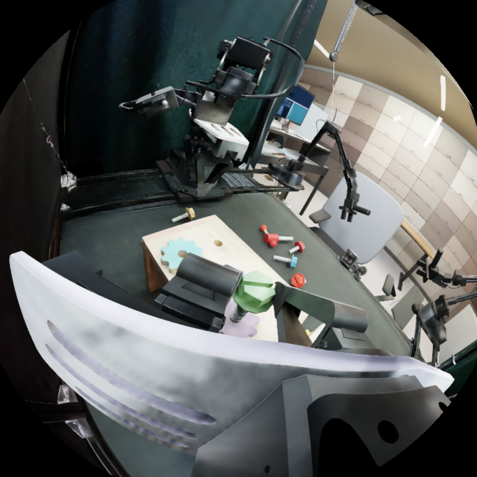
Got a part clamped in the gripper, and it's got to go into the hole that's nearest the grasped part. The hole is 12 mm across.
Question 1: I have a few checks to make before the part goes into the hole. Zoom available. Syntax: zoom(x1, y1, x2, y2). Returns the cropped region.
zoom(170, 260, 270, 360)
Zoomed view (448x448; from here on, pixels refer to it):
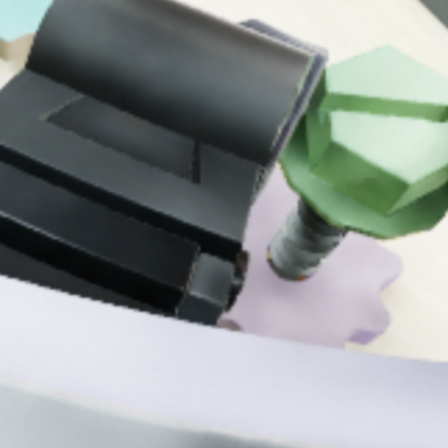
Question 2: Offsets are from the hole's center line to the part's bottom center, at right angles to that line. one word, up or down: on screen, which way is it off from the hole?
down
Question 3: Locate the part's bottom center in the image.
(292, 254)
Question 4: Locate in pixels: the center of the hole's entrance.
(293, 256)
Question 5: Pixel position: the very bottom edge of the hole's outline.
(292, 281)
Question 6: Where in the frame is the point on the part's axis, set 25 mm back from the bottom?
(329, 202)
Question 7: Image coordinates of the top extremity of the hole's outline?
(293, 232)
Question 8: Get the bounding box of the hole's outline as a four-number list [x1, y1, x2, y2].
[266, 232, 318, 281]
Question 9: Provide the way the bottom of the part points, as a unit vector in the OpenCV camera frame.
[-0.30, 0.72, 0.62]
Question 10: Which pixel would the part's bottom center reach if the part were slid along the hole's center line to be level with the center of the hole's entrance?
(284, 263)
